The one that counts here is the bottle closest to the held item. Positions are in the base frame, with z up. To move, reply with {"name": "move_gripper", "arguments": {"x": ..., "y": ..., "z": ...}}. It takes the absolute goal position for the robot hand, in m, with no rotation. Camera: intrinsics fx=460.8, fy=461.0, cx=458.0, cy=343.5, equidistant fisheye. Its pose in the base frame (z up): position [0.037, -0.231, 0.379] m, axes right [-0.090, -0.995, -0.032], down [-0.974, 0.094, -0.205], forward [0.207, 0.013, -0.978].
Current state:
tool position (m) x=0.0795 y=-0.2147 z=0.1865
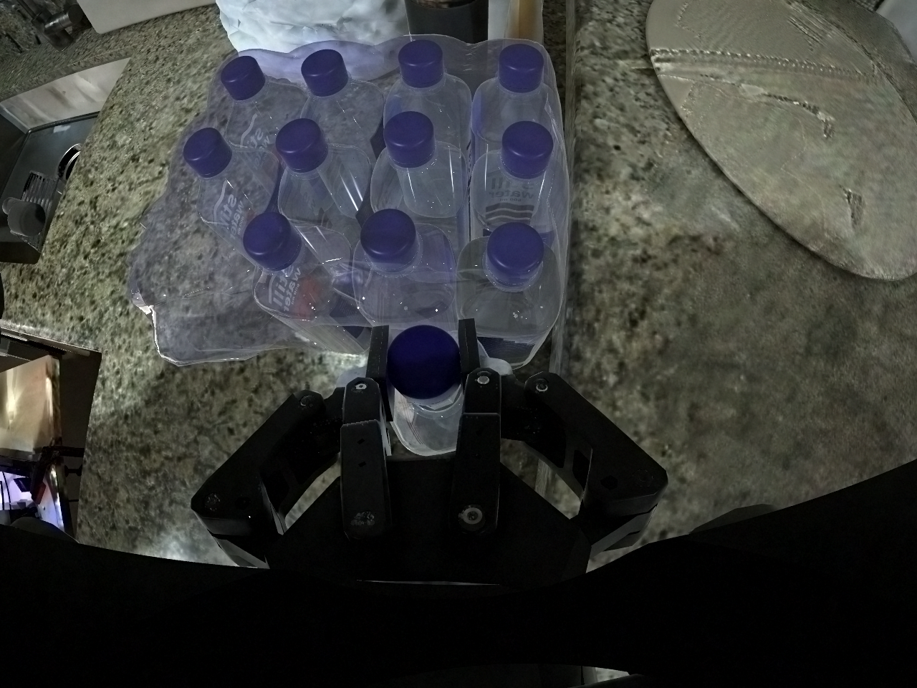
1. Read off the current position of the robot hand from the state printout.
x=0.0795 y=-0.2147 z=0.1865
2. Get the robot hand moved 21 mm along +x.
{"name": "move_gripper", "arguments": {"x": 0.1005, "y": -0.2147, "z": 0.1865}}
